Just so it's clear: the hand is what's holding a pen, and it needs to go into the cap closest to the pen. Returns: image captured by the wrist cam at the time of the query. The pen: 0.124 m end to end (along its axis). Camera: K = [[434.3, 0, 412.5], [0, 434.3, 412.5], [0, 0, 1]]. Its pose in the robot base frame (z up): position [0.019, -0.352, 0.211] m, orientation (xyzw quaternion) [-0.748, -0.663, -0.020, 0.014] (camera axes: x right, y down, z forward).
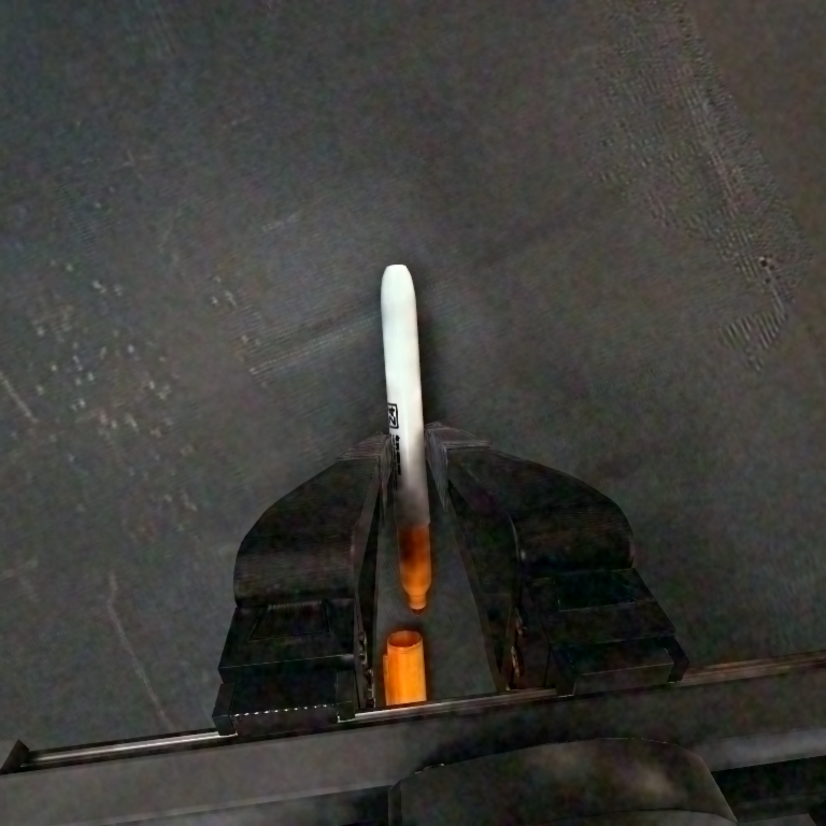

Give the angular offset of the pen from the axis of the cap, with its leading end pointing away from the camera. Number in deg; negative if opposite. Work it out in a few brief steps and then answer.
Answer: If it were straight, the pen would be seen about 65° from end-on
It's seen about 54° from end-on
Its back end leans 65 - 54 = 11° toward the camera, so its leading end points away from the camera
Answer: 11
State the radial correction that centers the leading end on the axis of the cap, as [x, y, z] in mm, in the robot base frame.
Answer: [-0.3, -5.6, -1.6]
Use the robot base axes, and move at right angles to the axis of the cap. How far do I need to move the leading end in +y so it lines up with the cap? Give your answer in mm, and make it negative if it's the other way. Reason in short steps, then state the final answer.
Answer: Move right ≈ -5.6 mm, along [0.06, 1.00, 0.01]
Move away from the camera ≈ 1.5 mm, along [0.01, 0.01, -1.00]
y: -5.6 × 1.0 + 1.5 × 0.01 = -5.6 mm
Answer: -5.6
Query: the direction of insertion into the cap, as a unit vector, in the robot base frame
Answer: [1.00, -0.06, 0.01]
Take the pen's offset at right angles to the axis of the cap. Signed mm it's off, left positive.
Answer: -5.6 mm
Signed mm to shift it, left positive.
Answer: 5.6 mm
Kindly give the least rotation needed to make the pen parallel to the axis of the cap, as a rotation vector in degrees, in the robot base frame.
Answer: [-1, -11, 0]
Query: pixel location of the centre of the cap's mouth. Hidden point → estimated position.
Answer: (404, 638)
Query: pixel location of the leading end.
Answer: (418, 615)
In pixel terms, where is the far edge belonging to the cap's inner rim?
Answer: (404, 630)
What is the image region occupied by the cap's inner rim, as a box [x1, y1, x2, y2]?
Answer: [389, 630, 419, 646]
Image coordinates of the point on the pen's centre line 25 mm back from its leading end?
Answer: (414, 553)
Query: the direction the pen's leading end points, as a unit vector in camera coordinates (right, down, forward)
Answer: [0.06, 0.98, 0.19]
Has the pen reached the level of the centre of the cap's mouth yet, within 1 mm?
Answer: no
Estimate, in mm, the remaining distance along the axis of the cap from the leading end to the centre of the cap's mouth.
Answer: 8.9 mm
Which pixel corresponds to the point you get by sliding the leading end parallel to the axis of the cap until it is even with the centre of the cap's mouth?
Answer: (419, 639)
